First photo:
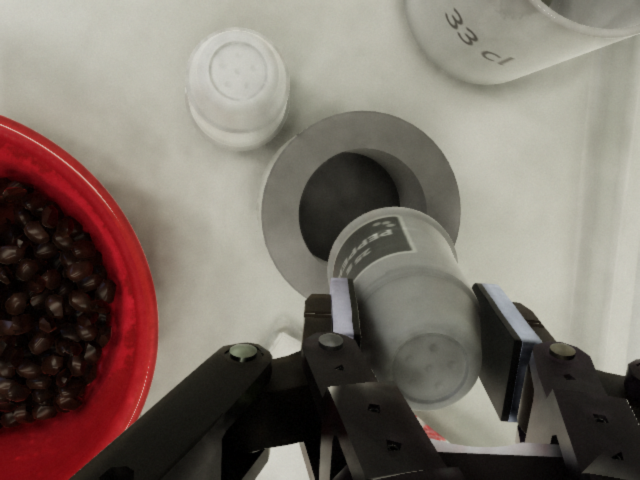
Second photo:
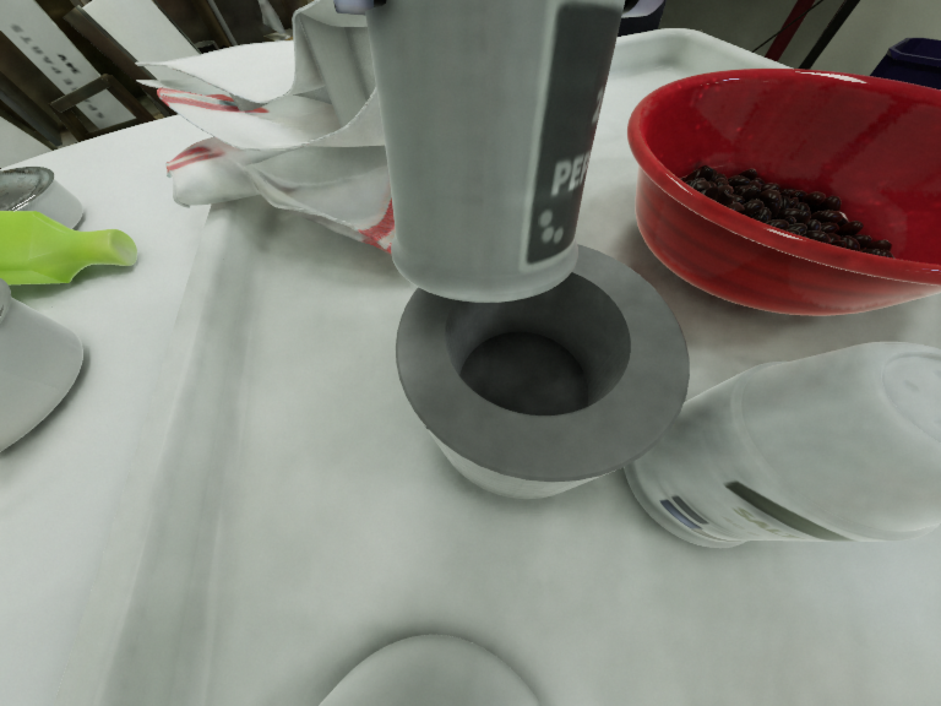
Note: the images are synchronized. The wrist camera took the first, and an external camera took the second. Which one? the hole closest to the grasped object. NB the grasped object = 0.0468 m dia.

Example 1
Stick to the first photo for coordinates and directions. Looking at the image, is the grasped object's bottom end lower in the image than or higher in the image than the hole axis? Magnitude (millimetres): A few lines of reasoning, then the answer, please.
Leading end at x=391, y=269, hole at x=363, y=214
Gap along the axis ≈ 14.8 mm
Pushed straight in, it lands at x=381, y=262
Its miss has a component of 48.8 px down in the image
Scale that way ≈ 2.59 px/mm
Offset = 48.8 / 2.59 = 18.8 mm
Answer: Lower, 18.8 mm

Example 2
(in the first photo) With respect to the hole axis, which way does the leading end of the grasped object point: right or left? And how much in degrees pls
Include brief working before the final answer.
Leading end at x=391, y=269
50 mm back along its center line: x=414, y=329
If it were straight, that would be at x=439, y=298
The difference has a component of 22.7 px left
At about 3.48 px/mm, that's 22.7 / 3.48 = 6.5 mm
Its back end leans asin(6.5 / 50) = 7° that way, so its leading end points right
Answer: Right, 7°

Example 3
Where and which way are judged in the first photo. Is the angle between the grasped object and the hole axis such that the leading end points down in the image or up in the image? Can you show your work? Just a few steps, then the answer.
Leading end at x=391, y=269
50 mm back along its center line: x=414, y=329
If it were straight, that would be at x=439, y=298
The difference has a component of 31.8 px down in the image
At about 3.53 px/mm, that's 31.8 / 3.53 = 9.0 mm
Its back end leans asin(9.0 / 50) = 10° that way, so its leading end points up in the image
Answer: Up

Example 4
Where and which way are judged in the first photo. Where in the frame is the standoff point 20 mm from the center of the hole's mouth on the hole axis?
x=376, y=218

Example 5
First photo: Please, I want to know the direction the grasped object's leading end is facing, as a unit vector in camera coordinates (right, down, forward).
[-0.01, -0.29, 0.96]

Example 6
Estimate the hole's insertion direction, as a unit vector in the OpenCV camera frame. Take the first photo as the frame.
[-0.14, -0.11, 0.98]

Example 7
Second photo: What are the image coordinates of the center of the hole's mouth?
x=534, y=328

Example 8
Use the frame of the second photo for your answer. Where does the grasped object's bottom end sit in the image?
x=483, y=249

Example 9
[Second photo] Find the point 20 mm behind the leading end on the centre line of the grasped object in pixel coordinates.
x=486, y=159

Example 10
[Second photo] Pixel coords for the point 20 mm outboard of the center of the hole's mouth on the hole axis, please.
x=546, y=273

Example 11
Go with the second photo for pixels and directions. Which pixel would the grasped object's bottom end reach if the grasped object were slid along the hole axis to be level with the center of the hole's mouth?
x=484, y=289
